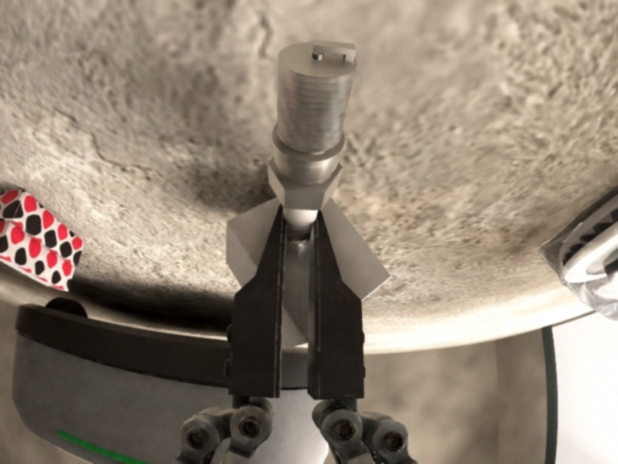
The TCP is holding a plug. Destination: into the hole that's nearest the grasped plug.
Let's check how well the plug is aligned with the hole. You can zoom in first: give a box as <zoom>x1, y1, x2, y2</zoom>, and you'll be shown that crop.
<zoom>250, 160, 410, 320</zoom>
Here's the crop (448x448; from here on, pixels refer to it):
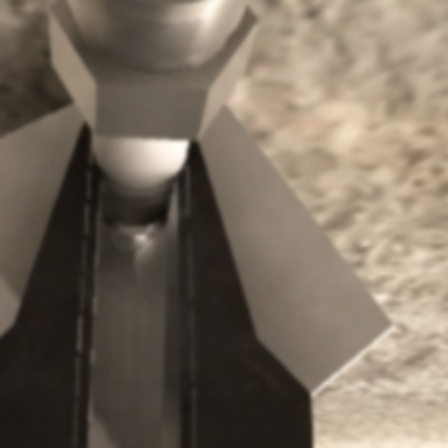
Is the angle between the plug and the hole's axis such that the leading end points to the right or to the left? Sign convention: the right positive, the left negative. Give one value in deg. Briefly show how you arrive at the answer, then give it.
Leading end at (130, 232)
30 mm back along its center line: (144, 103)
If it were straight, that would be at (198, 115)
The difference has a component of 53.3 px to the left
At about 9.56 px/mm, that's 53.3 / 9.56 = 5.6 mm
Its tail end leans asin(5.6 / 30) = 11° that way, so its leading end points to the right
Answer: 11
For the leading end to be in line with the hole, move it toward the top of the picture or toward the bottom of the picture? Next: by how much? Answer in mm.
down, 3.5 mm
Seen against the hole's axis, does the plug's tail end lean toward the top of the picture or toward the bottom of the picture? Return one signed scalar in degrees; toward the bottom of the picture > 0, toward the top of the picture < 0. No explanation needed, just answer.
-1
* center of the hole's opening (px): (186, 271)
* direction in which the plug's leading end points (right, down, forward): [-0.08, 0.47, 0.88]
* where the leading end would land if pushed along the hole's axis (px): (125, 241)
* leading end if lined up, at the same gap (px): (193, 263)
